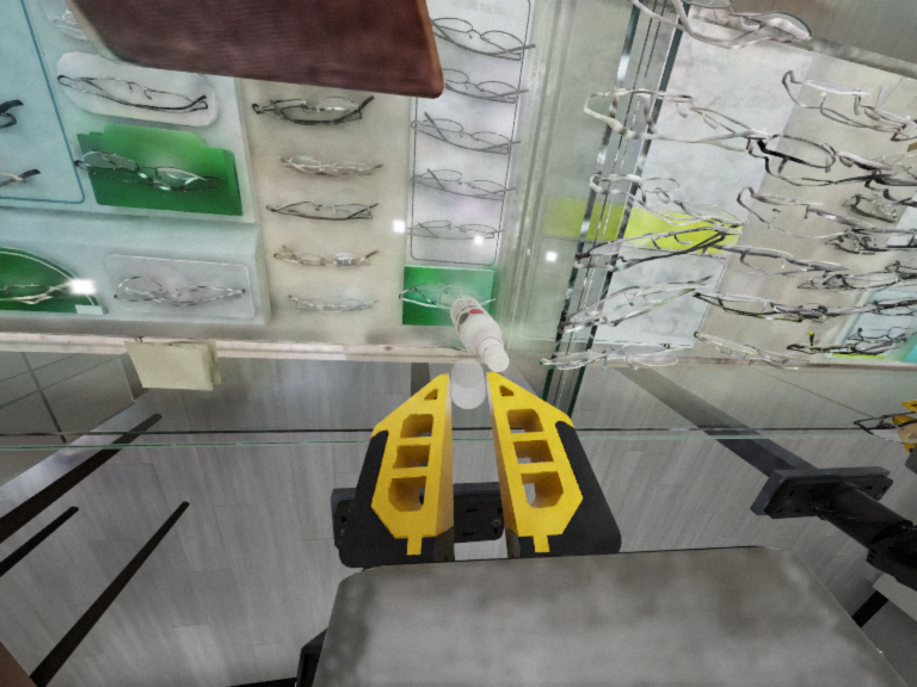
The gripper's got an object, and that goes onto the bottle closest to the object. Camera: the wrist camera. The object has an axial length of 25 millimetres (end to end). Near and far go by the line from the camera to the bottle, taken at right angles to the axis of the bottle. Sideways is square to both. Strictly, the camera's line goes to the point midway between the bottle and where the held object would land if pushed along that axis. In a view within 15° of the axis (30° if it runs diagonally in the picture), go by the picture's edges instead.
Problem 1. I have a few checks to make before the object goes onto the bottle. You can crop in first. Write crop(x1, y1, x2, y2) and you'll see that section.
crop(410, 320, 580, 490)
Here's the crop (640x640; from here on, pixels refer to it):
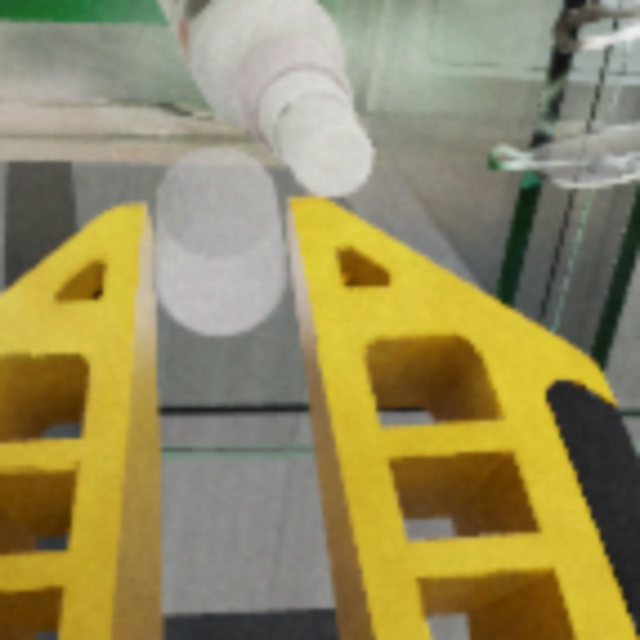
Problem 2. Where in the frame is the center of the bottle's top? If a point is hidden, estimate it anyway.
x=335, y=164
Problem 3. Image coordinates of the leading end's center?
x=216, y=203
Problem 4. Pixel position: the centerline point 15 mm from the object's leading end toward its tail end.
x=218, y=245
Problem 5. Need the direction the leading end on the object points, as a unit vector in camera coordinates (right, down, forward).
[0.02, -0.25, 0.97]
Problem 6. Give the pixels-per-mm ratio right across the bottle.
6.5
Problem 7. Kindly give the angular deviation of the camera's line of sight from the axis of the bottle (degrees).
30
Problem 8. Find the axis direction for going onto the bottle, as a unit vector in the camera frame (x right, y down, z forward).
[-0.14, -0.36, 0.92]
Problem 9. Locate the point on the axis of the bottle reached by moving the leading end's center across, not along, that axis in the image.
x=366, y=212
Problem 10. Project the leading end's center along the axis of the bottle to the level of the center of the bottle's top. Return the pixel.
x=199, y=154
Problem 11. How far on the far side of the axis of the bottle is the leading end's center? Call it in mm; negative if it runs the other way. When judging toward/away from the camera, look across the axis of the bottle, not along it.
-11.8
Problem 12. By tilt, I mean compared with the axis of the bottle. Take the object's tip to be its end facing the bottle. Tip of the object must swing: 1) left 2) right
1
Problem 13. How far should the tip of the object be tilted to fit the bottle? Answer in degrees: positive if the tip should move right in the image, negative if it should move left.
-5°
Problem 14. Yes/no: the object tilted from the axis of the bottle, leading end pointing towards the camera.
no
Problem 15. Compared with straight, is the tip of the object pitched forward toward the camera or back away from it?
The tip is pitched back away from the camera.
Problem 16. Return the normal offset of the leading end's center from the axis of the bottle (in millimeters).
21.5
